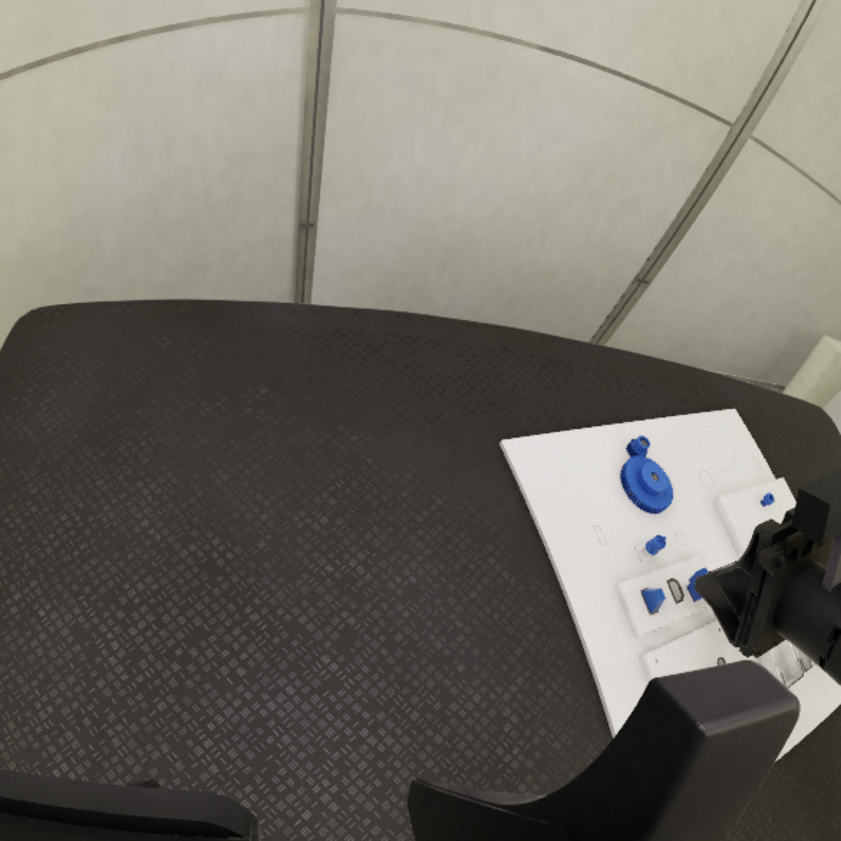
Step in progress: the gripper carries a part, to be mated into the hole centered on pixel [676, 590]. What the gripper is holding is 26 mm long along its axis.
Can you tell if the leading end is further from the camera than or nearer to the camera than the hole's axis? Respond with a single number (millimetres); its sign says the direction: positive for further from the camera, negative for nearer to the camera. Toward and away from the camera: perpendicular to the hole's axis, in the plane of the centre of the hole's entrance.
5.2
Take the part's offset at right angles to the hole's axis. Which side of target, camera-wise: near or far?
Far.
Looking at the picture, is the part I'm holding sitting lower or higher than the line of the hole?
lower
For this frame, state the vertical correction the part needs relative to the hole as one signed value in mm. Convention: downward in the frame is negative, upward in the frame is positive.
+10.5 mm
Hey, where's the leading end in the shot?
(693, 593)
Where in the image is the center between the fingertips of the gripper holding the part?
(701, 580)
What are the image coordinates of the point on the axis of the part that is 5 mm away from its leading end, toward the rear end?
(695, 590)
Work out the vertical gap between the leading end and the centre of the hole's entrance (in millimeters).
12.7
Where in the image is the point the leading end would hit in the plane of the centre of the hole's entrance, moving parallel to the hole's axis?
(684, 598)
